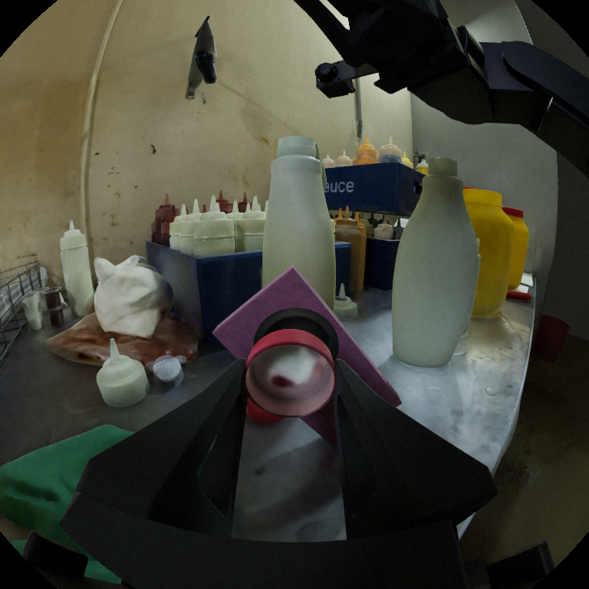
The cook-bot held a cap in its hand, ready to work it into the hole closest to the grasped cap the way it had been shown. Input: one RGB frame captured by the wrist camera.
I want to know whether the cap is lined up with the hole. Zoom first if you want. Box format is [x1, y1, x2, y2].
[210, 230, 410, 430]
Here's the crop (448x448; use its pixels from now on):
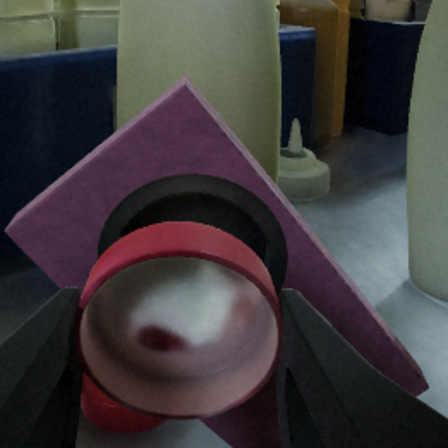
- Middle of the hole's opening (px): (192, 263)
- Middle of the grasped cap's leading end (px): (179, 302)
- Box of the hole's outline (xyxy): [115, 192, 269, 326]
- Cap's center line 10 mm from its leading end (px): (179, 331)
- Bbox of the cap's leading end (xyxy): [87, 219, 272, 374]
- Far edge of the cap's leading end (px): (176, 374)
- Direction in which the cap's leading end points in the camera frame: [0.00, -0.28, 0.96]
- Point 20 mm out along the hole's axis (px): (190, 305)
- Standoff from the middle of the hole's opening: 33 mm
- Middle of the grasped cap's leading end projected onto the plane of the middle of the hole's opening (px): (184, 232)
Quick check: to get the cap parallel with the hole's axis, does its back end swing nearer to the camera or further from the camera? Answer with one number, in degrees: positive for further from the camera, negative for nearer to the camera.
1
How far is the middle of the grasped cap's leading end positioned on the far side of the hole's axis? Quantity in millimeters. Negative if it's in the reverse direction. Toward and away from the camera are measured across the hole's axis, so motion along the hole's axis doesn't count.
-9
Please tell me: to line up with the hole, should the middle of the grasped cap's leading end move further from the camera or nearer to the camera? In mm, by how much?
Further, 9 mm
